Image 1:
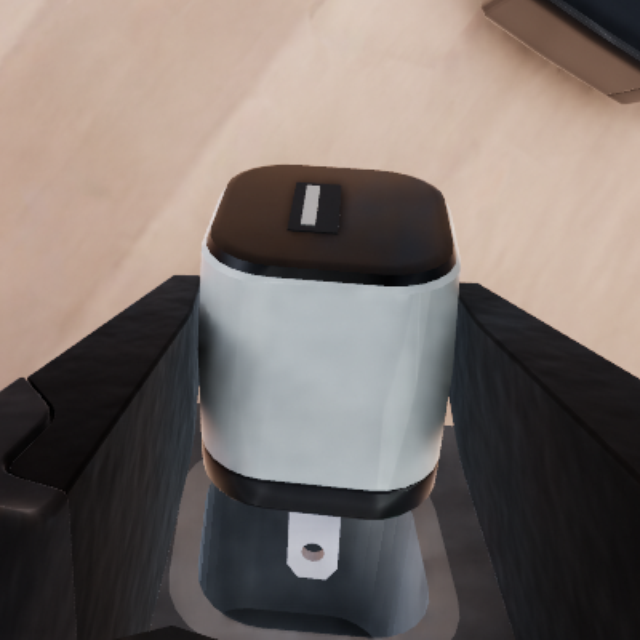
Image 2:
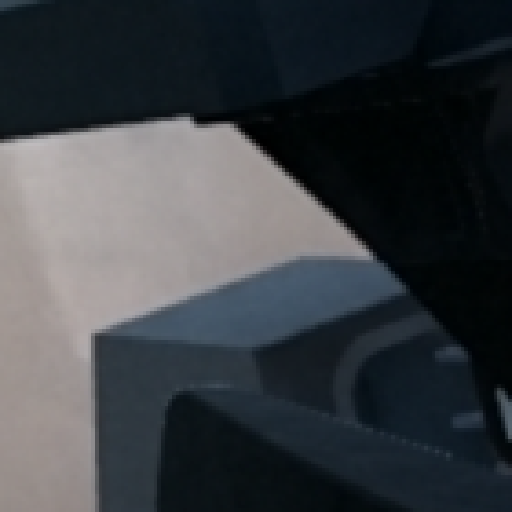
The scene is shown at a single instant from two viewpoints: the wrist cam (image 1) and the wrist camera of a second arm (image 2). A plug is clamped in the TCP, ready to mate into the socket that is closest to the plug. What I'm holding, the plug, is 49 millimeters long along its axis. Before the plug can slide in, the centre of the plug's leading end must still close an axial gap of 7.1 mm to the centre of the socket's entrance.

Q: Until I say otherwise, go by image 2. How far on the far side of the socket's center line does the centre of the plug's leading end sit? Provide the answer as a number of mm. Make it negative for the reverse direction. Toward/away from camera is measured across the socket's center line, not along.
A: -2.4
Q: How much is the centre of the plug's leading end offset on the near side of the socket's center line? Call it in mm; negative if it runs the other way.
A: 2.4
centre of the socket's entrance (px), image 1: (311, 539)
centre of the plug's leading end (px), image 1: (314, 535)
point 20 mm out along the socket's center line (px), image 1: (326, 421)
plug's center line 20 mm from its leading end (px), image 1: (321, 414)
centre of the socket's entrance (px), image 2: (427, 420)
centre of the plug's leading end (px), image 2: (451, 386)
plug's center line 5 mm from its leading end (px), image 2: (474, 386)
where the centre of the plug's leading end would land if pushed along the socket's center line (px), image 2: (420, 383)
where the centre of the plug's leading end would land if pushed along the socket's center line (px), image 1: (309, 578)
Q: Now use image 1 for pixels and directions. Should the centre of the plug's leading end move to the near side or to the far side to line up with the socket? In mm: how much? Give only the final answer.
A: 7.4 mm to the far side
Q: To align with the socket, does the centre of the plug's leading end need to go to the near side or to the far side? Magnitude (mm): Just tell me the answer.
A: 7.4 mm to the far side
